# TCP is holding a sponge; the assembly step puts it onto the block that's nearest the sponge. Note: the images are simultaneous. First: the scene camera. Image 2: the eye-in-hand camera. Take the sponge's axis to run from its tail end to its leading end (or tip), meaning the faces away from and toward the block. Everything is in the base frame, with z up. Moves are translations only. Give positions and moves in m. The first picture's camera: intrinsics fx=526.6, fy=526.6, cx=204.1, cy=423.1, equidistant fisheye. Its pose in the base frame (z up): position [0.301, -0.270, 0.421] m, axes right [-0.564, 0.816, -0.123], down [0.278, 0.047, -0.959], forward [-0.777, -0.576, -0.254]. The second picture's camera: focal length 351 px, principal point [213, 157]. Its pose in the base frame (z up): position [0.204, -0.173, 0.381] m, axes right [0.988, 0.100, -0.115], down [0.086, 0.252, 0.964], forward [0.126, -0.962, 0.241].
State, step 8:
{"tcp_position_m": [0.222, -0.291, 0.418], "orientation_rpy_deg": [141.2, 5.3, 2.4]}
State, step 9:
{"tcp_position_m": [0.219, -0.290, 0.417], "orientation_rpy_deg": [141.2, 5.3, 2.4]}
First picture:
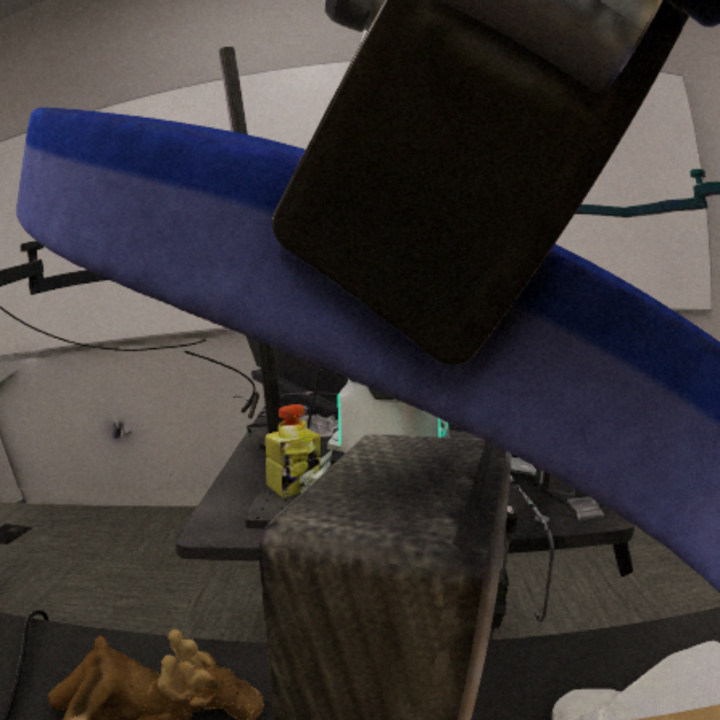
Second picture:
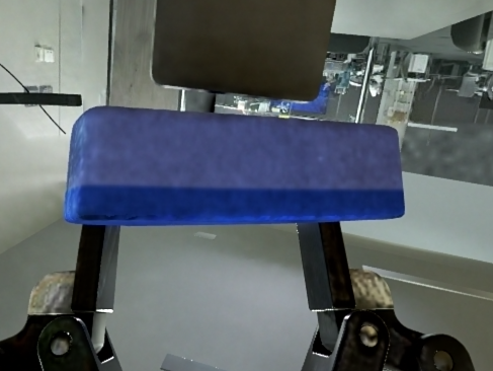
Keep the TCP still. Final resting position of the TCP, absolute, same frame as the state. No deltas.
[0.219, -0.290, 0.417]
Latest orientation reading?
[141.2, 5.3, 2.4]
